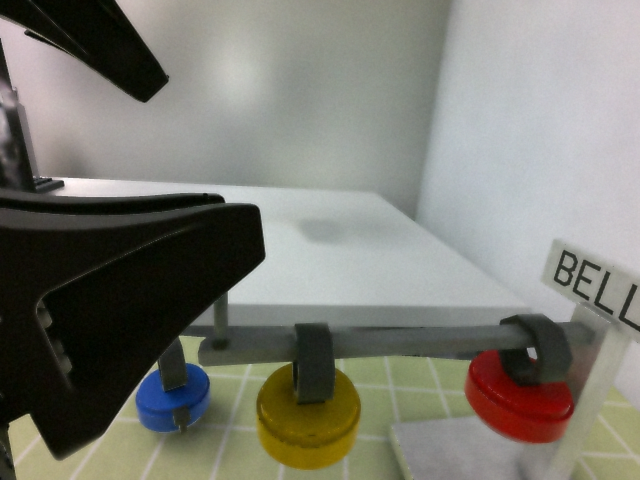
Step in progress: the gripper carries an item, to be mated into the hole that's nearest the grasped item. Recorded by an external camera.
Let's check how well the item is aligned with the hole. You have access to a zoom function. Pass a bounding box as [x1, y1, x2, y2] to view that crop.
[180, 280, 280, 380]
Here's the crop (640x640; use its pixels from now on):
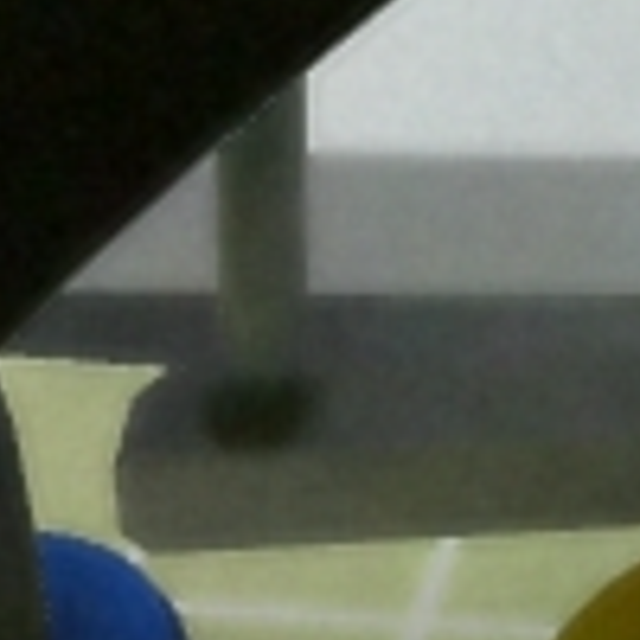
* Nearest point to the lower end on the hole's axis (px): (254, 383)
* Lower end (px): (265, 379)
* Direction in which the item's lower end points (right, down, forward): [-0.06, 0.96, 0.27]
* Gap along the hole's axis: 2.0 mm
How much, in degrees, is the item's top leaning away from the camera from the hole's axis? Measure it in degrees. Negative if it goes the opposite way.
4.6
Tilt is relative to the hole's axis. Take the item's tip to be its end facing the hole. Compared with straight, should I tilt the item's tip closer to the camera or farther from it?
Farther from the camera.
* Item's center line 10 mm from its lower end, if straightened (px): (258, 239)
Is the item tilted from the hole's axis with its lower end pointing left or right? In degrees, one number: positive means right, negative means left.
-1.6
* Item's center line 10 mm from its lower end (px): (262, 232)
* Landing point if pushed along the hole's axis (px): (266, 406)
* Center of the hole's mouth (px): (256, 410)
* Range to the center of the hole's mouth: 14.7 cm
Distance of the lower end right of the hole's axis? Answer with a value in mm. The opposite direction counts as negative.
0.6
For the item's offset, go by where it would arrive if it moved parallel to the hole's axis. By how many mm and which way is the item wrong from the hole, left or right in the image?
0.6 mm right
